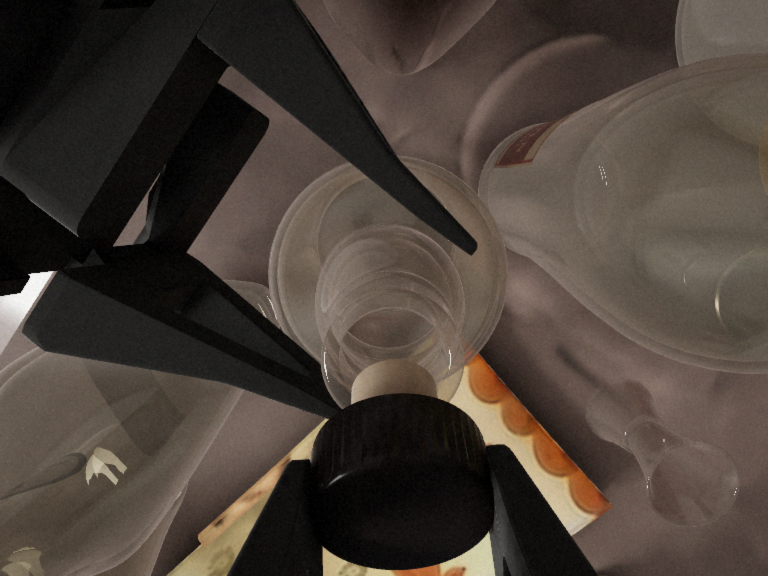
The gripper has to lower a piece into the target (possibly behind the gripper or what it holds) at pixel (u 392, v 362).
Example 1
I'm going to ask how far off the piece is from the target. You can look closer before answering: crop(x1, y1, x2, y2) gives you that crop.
crop(200, 180, 550, 530)
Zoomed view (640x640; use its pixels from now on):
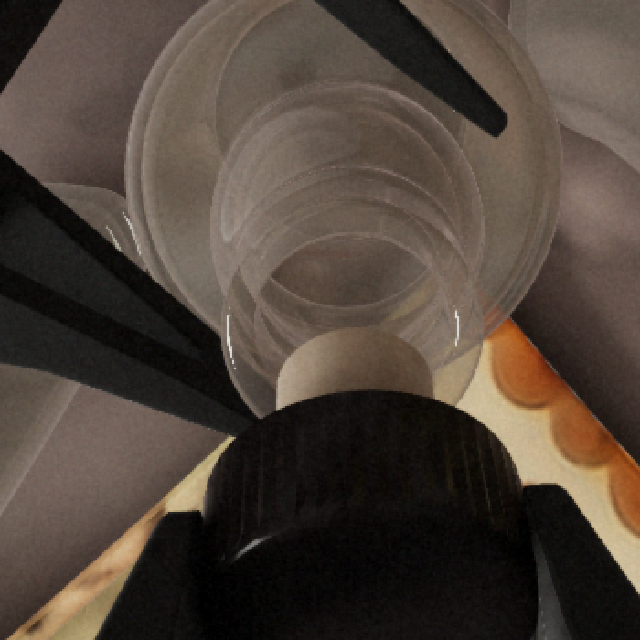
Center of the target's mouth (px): (352, 333)
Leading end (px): (354, 379)
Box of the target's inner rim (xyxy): [251, 235, 453, 428]
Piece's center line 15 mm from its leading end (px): (362, 499)
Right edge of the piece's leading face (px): (430, 375)
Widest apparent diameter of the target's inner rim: 202 px
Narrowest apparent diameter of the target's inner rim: 192 px
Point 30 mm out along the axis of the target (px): (357, 442)
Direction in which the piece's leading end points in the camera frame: [-0.04, -0.58, 0.82]
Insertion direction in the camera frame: [0.00, -0.19, 0.98]
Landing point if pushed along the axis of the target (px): (351, 332)
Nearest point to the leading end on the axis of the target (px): (354, 380)
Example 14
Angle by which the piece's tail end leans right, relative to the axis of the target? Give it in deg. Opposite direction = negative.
1
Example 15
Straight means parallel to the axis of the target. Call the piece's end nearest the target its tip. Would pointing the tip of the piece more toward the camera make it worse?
Yes
